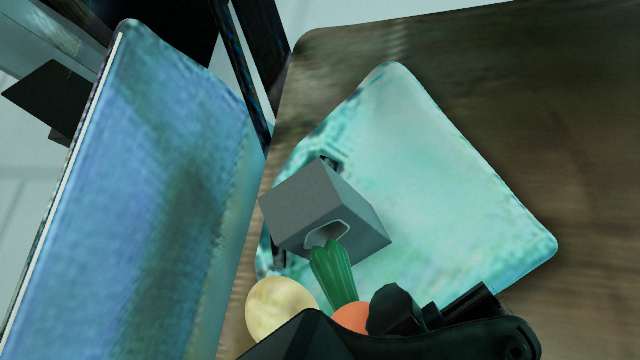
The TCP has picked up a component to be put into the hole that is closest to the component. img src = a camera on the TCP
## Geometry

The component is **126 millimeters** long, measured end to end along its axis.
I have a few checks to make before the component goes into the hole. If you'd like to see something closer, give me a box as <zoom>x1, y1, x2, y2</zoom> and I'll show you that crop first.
<zoom>240, 150, 430, 340</zoom>
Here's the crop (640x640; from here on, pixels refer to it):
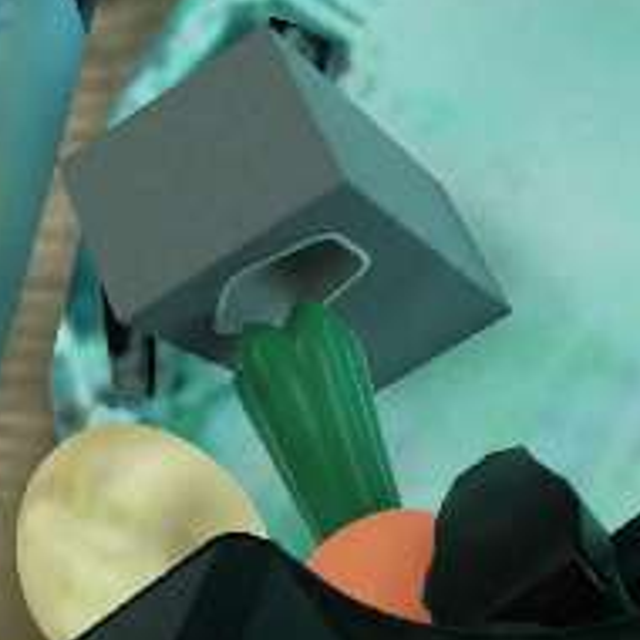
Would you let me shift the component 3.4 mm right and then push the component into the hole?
No. Tilt the component's tail end 10.1° away from the camera, pivoting on its leading end. Then make that move, and slide it straight in.
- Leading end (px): (282, 331)
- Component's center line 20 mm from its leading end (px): (337, 457)
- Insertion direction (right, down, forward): [-0.37, -0.76, 0.53]
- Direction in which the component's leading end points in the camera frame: [-0.33, -0.67, 0.67]
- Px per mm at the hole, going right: 7.4
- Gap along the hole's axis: 5.6 mm
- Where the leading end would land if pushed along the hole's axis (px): (266, 296)
